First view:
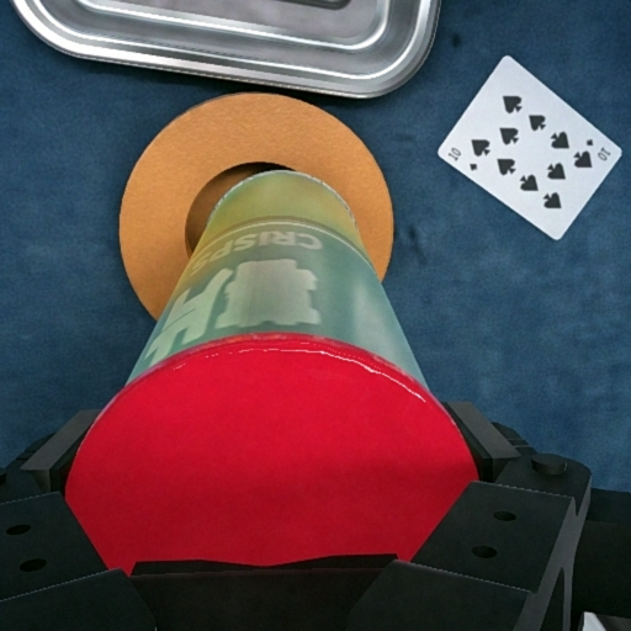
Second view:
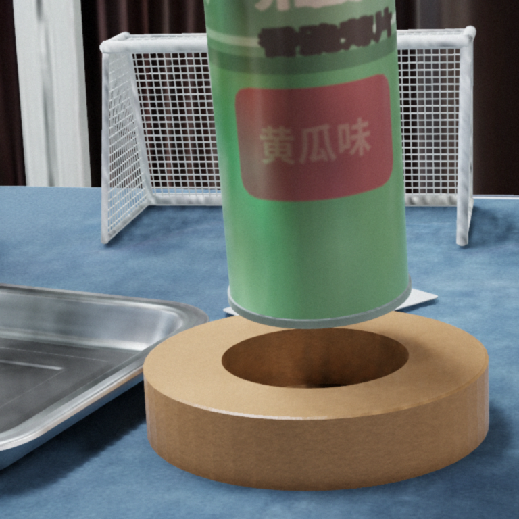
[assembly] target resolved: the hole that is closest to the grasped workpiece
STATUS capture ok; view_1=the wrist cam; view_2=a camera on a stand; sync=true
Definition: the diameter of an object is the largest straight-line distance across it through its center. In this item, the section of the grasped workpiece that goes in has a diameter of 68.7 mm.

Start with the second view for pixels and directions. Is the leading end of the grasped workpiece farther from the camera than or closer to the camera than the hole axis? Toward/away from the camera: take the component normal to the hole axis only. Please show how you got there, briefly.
The second view: leading end at (319, 292), hole at (315, 356)
The first view: leading end at (282, 249), hole at (260, 237)
Let g be the gap along the axis, d the offset away from the second view's camera, and s the offset to the right in the second view
s ≈ 2.5 mm
In the second view it looks 23.8 mm out along the axis: 0.95 g + 0.32 d = 23.8
In the first view it looks 7.6 mm across the axis (right is positive): 1.0 d + 0.02 s = 7.6
Solving: g = 22.5 mm, d = 7.6 mm
Answer: farther
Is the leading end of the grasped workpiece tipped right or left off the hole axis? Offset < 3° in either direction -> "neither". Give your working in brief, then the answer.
Leading end at (319, 292)
50 mm back along its center line: (310, 165)
If it were straight, that would be at (315, 161)
The difference has a component of 4.9 px left
At about 2.74 px/mm, that's 4.9 / 2.74 = 1.8 mm
Its back end leans asin(1.8 / 50) = 2° that way, so its leading end points right
Answer: neither
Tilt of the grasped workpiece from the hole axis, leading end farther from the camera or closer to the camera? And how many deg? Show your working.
Leading end at (319, 292)
50 mm back along its center line: (310, 165)
If it were straight, that would be at (315, 161)
The difference has a component of 2.8 px closer to the camera
At about 0.57 px/mm, that's 2.8 / 0.57 = 4.9 mm
Its back end leans asin(4.9 / 50) = 6° that way, so its leading end points farther from the camera
Answer: farther, 6°
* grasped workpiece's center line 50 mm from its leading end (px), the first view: (281, 281)
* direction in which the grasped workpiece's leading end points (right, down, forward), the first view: [-0.04, -0.33, 0.94]
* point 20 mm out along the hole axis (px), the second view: (313, 305)
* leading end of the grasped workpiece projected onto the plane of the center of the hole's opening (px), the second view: (321, 349)
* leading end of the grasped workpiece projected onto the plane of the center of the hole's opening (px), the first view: (277, 237)
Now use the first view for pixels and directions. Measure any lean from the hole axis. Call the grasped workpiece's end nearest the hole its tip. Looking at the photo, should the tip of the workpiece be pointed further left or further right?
It should be pointed further left.
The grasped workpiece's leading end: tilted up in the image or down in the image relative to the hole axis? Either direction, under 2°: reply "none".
none
